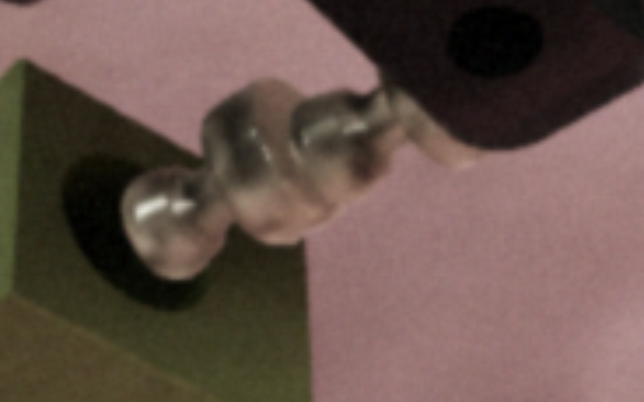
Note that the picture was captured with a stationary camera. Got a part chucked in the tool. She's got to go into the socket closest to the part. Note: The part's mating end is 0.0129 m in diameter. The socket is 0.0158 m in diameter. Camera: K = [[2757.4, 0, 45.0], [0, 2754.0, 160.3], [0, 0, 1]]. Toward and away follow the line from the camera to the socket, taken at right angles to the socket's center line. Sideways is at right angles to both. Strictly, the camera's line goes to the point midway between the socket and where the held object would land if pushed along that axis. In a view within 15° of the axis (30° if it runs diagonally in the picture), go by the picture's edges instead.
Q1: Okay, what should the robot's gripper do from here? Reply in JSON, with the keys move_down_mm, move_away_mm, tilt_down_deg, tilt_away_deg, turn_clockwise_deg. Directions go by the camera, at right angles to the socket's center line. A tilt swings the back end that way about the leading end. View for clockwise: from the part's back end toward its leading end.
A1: {"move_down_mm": -0.9, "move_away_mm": 1.5, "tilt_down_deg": -10, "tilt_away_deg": -6, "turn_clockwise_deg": 0}
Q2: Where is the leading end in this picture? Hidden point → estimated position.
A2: [147, 236]
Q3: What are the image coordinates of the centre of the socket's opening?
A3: [136, 231]
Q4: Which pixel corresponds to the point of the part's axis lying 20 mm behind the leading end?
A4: [340, 124]
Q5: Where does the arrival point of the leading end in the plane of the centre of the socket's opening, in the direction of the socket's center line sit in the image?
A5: [136, 246]
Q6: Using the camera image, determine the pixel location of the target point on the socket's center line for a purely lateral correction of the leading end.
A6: [148, 221]
